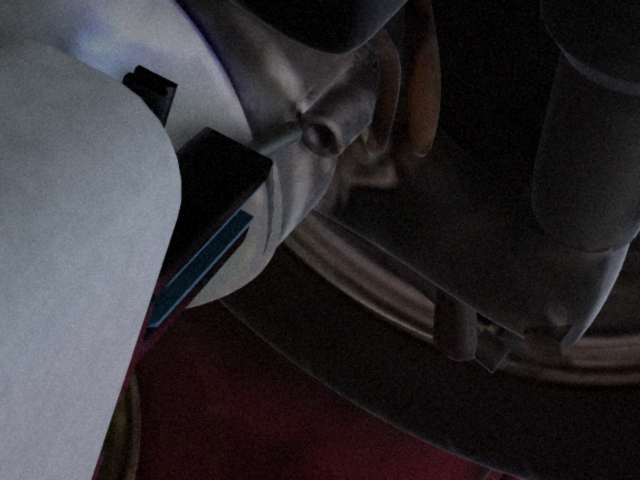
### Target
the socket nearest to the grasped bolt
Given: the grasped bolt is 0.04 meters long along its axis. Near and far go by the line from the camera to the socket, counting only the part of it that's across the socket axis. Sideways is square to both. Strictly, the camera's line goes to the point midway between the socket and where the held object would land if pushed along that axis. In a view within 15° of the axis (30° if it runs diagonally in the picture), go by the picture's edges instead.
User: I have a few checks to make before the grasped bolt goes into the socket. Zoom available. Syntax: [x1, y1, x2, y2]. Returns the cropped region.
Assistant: [230, 50, 360, 180]
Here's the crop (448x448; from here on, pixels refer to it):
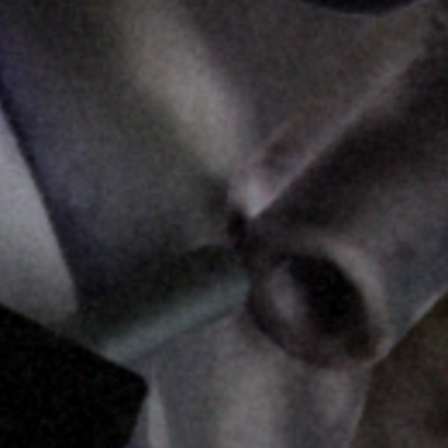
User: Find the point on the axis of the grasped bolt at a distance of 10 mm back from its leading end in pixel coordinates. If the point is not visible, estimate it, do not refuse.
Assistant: (147, 316)
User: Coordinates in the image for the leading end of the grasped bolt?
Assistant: (223, 276)
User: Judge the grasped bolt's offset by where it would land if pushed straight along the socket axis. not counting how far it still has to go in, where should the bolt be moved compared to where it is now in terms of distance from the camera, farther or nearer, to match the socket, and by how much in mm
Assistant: nearer, 2 mm
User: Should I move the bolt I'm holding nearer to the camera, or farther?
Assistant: I should move it nearer.
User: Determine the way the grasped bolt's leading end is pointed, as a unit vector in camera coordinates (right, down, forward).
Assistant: [0.57, -0.37, 0.74]
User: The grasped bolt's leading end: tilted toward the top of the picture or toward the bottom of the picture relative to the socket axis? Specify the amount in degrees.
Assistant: 11° down
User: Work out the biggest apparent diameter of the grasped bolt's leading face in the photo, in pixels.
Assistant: 76
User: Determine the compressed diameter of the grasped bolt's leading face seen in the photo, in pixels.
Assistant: 57
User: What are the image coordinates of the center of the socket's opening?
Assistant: (307, 298)
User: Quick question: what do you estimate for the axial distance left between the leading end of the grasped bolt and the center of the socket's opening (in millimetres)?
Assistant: 3
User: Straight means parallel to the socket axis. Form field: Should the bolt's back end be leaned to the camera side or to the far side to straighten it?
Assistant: The back end should be leaned 10° to the far side.
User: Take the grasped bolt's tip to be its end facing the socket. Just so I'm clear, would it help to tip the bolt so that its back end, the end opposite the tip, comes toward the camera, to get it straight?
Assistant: No
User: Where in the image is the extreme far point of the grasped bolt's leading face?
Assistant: (201, 296)
